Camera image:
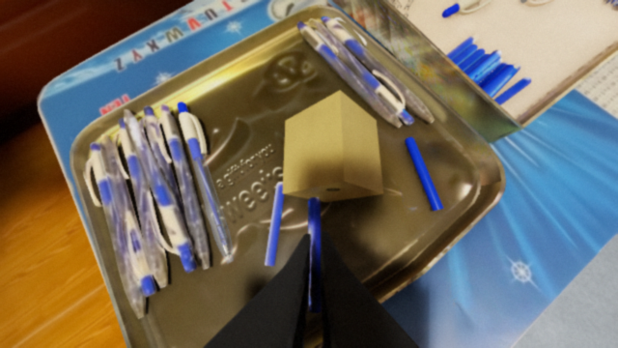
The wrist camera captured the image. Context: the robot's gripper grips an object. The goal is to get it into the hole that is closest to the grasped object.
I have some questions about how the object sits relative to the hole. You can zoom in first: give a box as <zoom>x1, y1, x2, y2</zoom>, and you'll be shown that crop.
<zoom>250, 170, 350, 270</zoom>
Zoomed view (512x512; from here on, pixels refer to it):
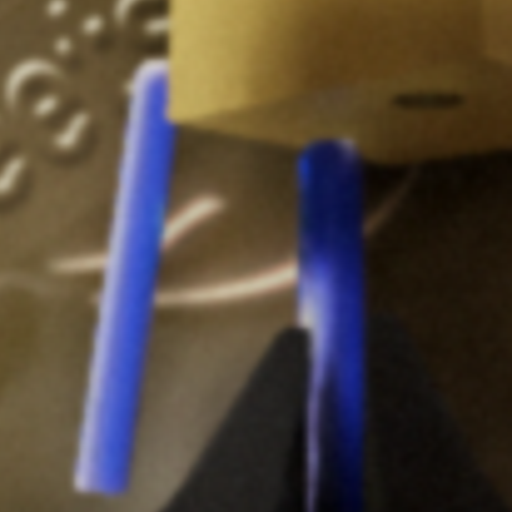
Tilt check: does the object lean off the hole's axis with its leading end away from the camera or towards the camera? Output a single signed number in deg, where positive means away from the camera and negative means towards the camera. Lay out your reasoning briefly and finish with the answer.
If it were straight, the object would be seen about 79° from end-on
It's seen about 88° from end-on
Its back end leans 88 - 79 = 9° away from the camera, so its leading end points towards the camera
Answer: -9
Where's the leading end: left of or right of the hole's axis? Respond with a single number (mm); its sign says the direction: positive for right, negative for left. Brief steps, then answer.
Leading end at (330, 139), hole at (428, 100)
Gap along the axis ≈ 4.0 mm
Pushed straight in, it lands at (330, 102)
Its miss has a component of 98.7 px left
Scale that way ≈ 9.43 px/mm
Offset = 98.7 / 9.43 = 10.5 mm
Answer: -10.5
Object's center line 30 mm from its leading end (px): (332, 435)
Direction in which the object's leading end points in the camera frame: [0.00, -0.99, 0.14]
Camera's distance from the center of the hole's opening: 11.7 cm
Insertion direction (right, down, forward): [0.00, -0.96, 0.29]
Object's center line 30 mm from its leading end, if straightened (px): (331, 443)
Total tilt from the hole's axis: 9°
